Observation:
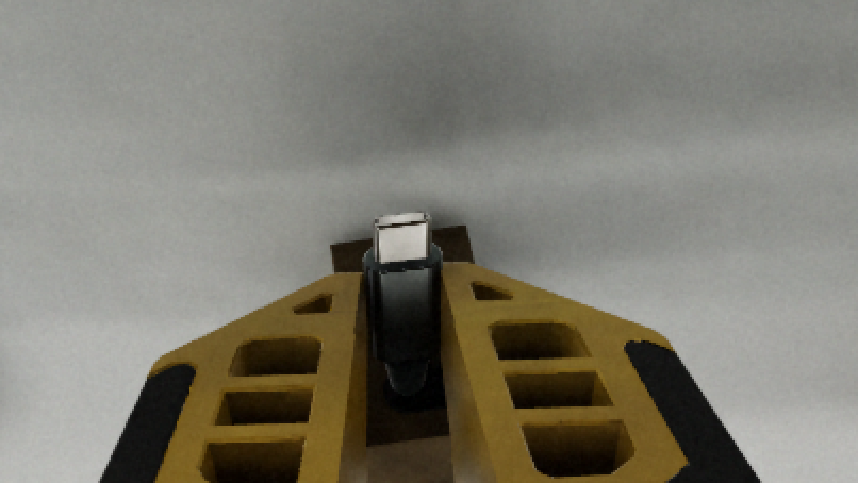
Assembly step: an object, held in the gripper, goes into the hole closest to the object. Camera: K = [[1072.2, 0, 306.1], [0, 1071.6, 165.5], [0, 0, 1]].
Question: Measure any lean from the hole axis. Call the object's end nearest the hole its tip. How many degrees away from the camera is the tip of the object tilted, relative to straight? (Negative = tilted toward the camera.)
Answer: -16°

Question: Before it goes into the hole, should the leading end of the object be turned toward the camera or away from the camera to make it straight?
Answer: away

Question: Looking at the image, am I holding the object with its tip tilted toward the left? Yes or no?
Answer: Yes

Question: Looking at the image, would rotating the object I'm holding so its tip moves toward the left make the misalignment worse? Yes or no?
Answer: Yes

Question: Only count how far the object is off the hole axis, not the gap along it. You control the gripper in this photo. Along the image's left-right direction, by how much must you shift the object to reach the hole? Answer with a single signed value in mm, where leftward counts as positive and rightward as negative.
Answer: -2.9 mm
